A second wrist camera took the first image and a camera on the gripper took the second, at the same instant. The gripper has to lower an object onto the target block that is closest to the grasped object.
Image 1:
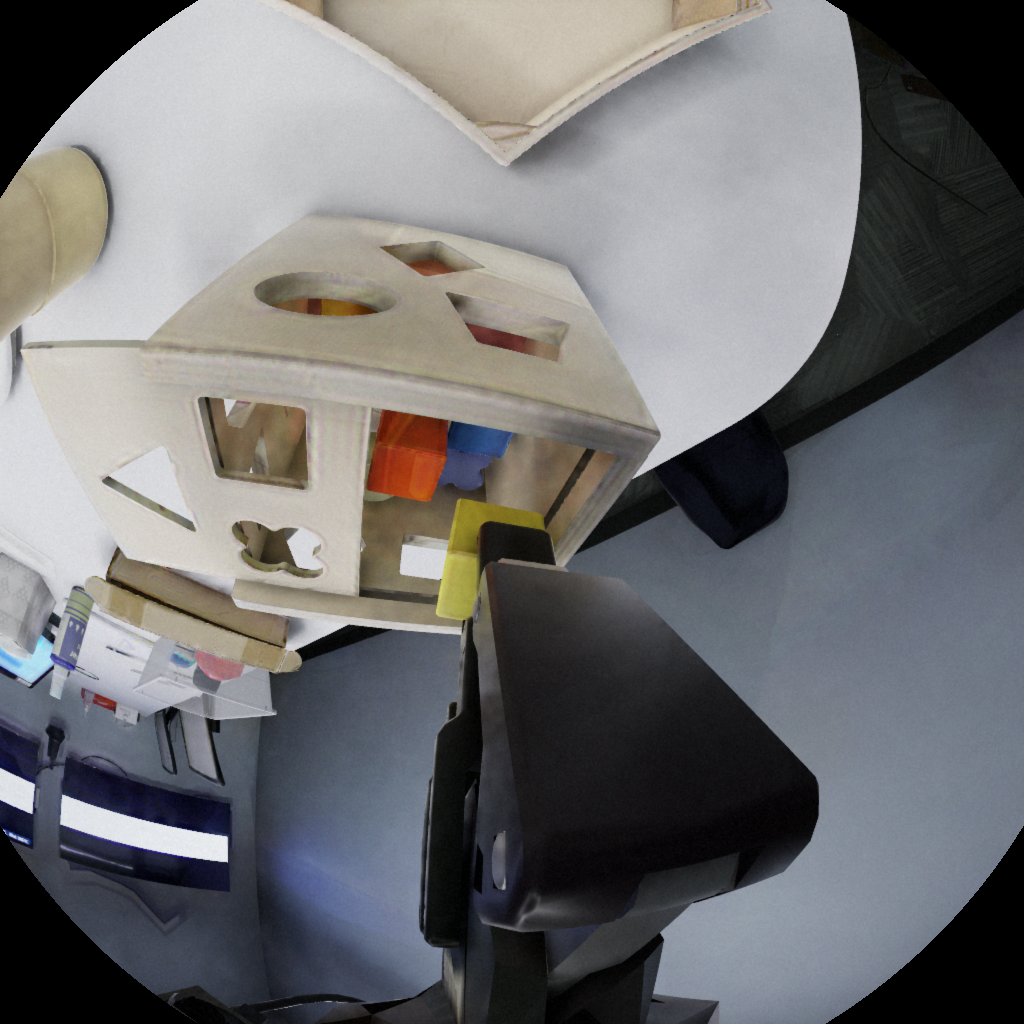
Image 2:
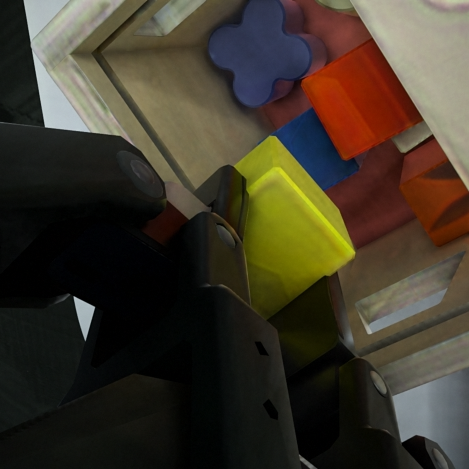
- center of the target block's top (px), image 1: (481, 431)
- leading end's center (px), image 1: (492, 538)
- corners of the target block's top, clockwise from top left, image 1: (458, 400), (523, 414), (501, 459), (442, 448)
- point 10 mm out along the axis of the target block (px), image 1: (482, 446)
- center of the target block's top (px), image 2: (306, 157)
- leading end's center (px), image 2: (266, 206)
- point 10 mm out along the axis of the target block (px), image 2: (301, 162)
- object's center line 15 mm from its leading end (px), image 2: (267, 228)
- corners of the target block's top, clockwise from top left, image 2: (254, 144), (319, 101), (361, 170), (295, 208)
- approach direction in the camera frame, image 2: [0.31, -0.33, 0.89]
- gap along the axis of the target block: 60 mm
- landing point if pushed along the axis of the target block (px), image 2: (306, 162)
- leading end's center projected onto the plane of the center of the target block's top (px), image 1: (485, 429)
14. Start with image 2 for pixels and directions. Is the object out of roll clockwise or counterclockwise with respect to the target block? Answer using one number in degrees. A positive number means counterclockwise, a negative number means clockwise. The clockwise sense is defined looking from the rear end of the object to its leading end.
5
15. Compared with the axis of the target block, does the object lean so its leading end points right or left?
left
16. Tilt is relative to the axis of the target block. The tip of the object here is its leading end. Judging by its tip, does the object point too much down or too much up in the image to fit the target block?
up
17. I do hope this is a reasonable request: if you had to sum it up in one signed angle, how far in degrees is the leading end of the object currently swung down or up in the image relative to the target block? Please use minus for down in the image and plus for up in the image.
+5°
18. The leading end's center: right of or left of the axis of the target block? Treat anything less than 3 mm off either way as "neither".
neither
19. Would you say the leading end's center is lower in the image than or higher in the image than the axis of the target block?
lower
